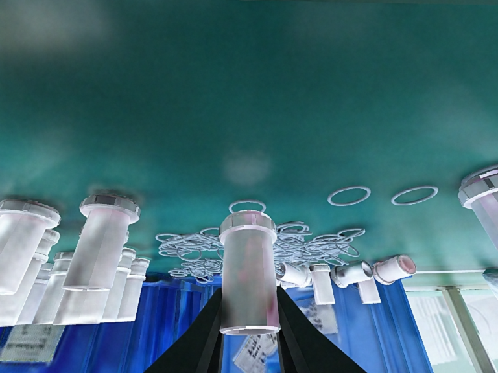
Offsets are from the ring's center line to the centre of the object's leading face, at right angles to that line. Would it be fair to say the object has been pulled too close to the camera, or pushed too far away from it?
pulled

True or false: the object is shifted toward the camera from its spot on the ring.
True

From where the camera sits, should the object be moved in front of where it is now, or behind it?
behind

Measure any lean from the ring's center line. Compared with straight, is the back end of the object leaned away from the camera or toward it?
Toward the camera

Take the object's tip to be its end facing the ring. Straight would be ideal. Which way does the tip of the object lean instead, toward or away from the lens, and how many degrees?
Away from the lens, 9°
